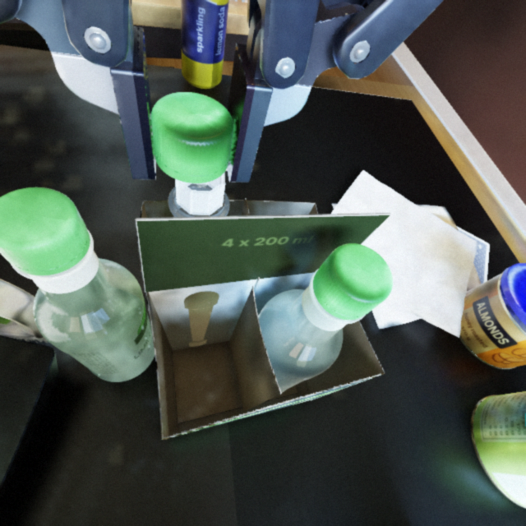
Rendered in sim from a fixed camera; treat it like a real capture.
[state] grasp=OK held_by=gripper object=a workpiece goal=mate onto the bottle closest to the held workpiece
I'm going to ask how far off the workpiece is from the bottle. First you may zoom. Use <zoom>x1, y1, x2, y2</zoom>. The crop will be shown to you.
<zoom>110, 70, 260, 220</zoom>
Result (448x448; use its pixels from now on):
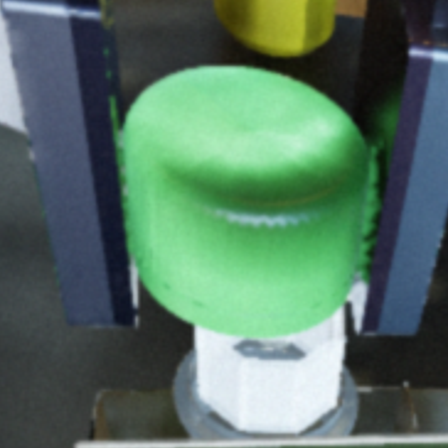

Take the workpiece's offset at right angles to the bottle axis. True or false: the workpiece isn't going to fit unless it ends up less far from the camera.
False

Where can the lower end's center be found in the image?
x=247, y=260

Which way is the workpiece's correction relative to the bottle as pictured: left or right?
Right

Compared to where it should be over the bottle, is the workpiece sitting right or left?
left

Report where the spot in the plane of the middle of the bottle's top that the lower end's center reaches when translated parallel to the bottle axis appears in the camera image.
x=245, y=324

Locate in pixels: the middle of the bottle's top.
x=271, y=313

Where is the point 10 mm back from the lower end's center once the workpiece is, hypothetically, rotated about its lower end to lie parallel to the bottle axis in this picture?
x=248, y=188

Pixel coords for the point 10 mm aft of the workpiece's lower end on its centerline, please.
x=249, y=189

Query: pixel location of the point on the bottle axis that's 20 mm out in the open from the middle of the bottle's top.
x=278, y=182

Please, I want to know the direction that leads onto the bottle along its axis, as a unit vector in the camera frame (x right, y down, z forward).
[-0.21, 0.50, 0.84]

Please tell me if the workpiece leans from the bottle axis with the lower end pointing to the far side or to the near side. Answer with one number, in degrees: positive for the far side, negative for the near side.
1

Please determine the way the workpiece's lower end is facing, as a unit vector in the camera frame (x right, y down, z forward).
[-0.22, 0.49, 0.84]
